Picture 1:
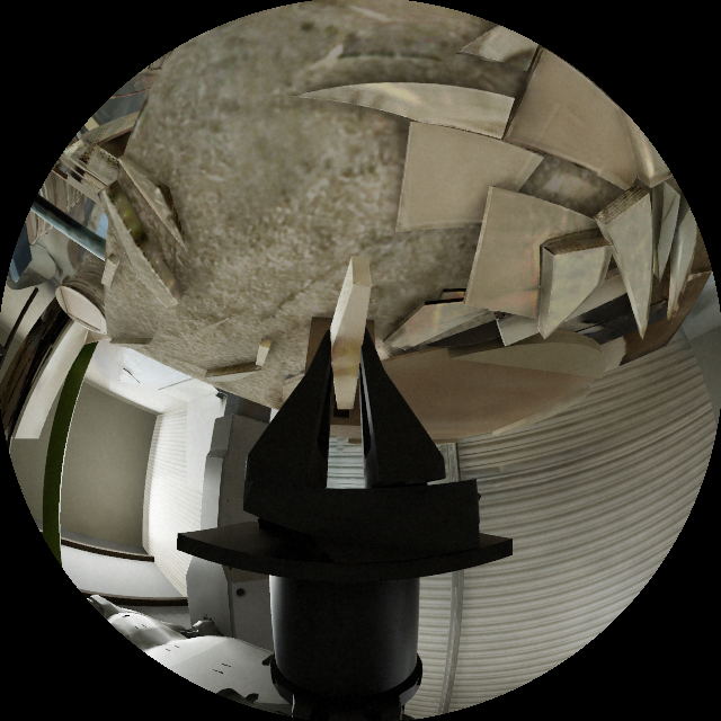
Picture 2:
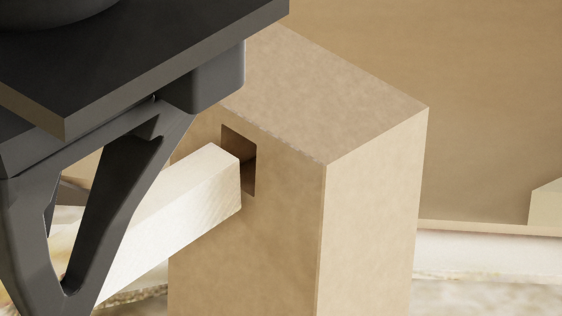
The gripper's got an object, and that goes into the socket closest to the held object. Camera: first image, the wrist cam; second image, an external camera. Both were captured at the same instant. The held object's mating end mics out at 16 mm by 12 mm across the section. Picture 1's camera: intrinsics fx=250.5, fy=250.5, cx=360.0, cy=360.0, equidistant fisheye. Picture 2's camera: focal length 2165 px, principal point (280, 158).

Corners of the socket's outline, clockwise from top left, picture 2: (221, 123), (256, 144), (254, 197), (219, 176)
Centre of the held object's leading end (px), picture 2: (227, 174)
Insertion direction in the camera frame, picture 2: [0.70, -0.39, 0.60]
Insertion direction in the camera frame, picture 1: [-0.08, 0.48, 0.87]
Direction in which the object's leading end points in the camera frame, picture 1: [-0.07, 0.51, 0.86]
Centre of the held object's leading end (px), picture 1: (345, 399)
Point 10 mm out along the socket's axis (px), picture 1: (342, 401)
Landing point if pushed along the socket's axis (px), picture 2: (231, 172)
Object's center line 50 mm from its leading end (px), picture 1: (346, 365)
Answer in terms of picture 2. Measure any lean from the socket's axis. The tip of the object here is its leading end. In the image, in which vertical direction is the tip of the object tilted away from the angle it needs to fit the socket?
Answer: Up
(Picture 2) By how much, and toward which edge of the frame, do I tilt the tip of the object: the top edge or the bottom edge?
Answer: 2° toward the bottom edge
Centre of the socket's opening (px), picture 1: (341, 406)
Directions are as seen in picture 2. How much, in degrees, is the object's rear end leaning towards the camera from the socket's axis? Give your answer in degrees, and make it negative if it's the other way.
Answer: -1
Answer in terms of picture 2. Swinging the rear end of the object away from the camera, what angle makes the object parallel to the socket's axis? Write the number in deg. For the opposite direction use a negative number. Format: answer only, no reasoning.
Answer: -1
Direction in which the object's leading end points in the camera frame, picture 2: [0.69, -0.43, 0.59]
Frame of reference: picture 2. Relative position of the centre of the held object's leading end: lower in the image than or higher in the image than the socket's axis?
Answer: Lower
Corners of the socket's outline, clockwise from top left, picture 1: (333, 395), (350, 395), (350, 417), (332, 417)
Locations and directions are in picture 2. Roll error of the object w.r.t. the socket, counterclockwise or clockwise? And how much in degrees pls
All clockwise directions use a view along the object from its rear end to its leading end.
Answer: Counterclockwise, 3 deg
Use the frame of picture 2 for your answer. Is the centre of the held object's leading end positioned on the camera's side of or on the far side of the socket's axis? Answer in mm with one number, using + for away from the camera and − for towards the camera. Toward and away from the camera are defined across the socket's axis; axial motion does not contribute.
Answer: 5.0
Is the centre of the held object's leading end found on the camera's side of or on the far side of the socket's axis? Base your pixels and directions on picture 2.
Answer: Far side
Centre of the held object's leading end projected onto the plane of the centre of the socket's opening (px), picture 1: (345, 400)
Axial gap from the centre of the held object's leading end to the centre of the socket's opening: 1.5 mm
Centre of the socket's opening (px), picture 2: (237, 160)
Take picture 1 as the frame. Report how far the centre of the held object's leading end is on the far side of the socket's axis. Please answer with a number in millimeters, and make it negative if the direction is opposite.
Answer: 5.0
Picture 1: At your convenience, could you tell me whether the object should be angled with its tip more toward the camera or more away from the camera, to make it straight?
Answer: Away
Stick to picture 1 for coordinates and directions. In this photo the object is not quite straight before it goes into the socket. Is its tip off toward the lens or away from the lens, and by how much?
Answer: Toward the lens, 2°
